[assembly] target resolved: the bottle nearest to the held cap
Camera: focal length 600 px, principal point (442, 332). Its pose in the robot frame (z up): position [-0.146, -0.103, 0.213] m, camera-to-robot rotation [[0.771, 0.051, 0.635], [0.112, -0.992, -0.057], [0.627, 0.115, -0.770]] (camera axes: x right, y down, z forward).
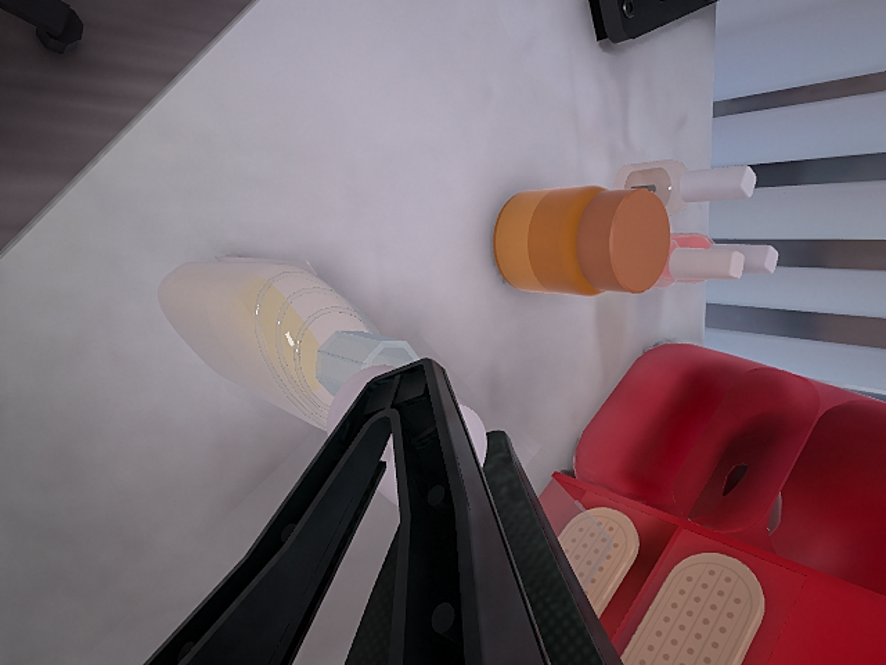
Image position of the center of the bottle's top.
(391, 376)
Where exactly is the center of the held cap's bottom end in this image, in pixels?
(375, 416)
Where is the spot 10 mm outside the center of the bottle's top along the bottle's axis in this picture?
(419, 385)
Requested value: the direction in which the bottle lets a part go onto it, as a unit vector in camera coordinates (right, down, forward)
[-0.63, -0.11, 0.77]
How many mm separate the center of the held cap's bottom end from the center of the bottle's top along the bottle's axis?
7.1 mm
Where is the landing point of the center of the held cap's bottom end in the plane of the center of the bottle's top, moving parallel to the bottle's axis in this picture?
(357, 408)
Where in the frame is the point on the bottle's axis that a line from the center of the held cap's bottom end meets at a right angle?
(410, 382)
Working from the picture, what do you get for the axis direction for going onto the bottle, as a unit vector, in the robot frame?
[0.00, 0.00, -1.00]
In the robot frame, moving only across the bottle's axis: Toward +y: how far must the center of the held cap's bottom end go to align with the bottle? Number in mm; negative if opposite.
6.7
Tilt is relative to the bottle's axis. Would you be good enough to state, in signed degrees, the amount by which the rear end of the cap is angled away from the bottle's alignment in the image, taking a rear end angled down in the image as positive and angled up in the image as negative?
+5°
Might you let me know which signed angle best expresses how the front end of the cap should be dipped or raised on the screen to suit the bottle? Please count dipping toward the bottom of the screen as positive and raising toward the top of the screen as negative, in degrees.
+5°
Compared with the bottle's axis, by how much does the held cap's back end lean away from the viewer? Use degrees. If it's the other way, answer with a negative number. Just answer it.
-1
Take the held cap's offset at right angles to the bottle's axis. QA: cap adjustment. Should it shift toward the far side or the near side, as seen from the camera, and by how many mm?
Far side, 5.5 mm
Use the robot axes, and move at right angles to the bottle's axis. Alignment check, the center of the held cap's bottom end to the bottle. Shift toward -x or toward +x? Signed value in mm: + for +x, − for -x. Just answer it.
7.8
